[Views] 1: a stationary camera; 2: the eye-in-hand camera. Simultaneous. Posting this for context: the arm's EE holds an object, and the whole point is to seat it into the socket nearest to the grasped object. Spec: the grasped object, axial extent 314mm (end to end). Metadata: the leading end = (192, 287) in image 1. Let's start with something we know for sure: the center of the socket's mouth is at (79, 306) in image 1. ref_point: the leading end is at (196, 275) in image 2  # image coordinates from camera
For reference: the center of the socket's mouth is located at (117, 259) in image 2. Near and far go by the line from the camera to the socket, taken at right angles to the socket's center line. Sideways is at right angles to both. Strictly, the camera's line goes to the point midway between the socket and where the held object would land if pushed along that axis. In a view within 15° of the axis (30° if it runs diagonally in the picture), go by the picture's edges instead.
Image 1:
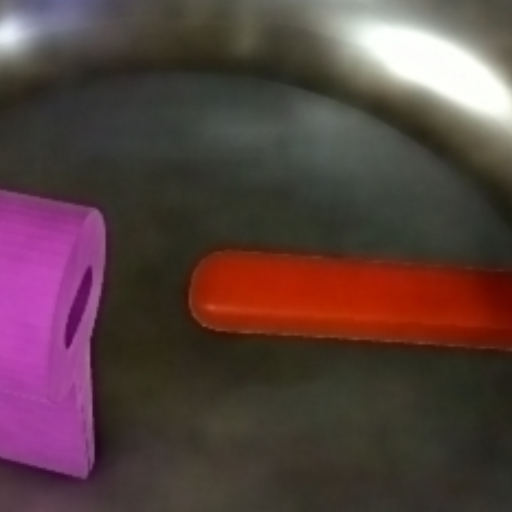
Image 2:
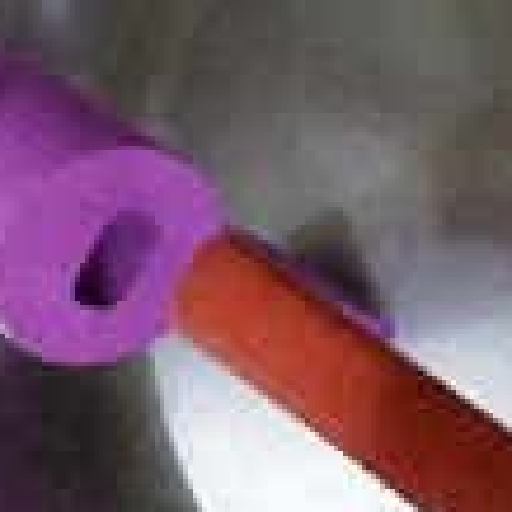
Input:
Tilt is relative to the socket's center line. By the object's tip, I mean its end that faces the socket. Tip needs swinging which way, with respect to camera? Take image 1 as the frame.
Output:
Toward the camera.
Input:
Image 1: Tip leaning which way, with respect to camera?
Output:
Away from the camera.
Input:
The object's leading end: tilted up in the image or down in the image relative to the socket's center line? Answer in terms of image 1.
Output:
Down
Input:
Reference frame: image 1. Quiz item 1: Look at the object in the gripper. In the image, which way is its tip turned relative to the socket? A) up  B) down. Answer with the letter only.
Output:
B
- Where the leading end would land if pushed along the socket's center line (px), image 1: (87, 265)
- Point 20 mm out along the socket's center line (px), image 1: (177, 328)
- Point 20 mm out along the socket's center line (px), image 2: (194, 316)
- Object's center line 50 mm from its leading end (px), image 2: (392, 417)
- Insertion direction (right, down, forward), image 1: [-0.97, -0.20, 0.16]
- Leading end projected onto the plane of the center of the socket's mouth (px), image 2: (112, 215)
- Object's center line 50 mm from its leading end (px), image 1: (471, 307)
